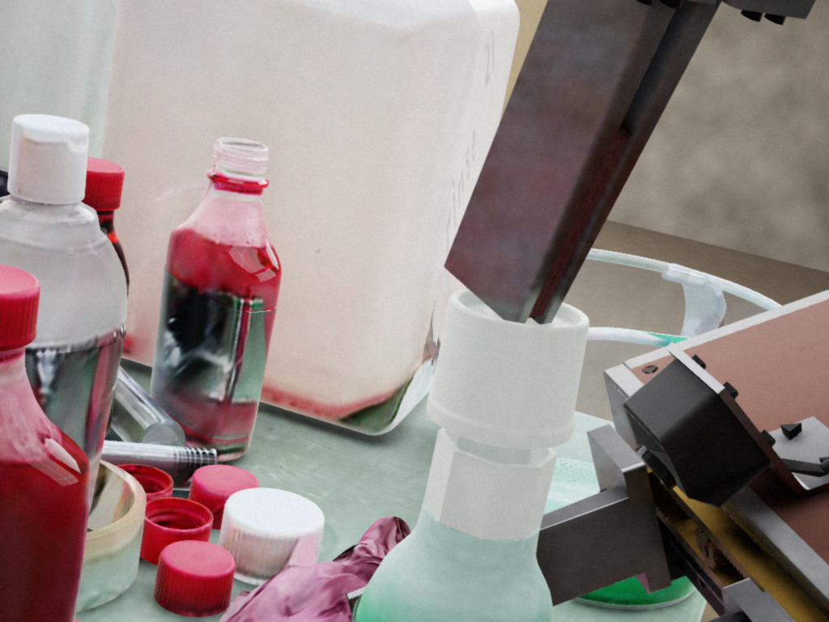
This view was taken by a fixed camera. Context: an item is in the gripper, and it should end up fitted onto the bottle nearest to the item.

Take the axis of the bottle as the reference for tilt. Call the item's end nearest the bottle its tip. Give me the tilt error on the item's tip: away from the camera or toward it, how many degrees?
Toward the camera, 2.5°
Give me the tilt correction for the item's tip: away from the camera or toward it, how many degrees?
Away from the camera, 2.5°
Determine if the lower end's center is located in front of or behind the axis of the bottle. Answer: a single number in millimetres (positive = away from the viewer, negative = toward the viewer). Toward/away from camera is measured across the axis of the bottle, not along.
-3.9
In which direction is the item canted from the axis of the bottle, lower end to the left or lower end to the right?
right
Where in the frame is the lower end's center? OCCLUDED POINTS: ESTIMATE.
(498, 425)
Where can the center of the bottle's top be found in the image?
(497, 442)
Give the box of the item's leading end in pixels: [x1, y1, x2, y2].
[425, 399, 572, 453]
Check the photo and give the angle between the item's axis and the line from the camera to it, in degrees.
71.4°
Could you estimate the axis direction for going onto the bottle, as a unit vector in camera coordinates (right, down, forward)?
[-0.19, 0.94, 0.30]
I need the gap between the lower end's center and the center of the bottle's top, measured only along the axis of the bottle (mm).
5.3 mm
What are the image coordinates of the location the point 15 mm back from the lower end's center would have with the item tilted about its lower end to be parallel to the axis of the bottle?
(513, 359)
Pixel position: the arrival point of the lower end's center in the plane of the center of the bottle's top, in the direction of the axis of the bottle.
(493, 448)
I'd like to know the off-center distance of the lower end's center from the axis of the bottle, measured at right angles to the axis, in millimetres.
3.9 mm
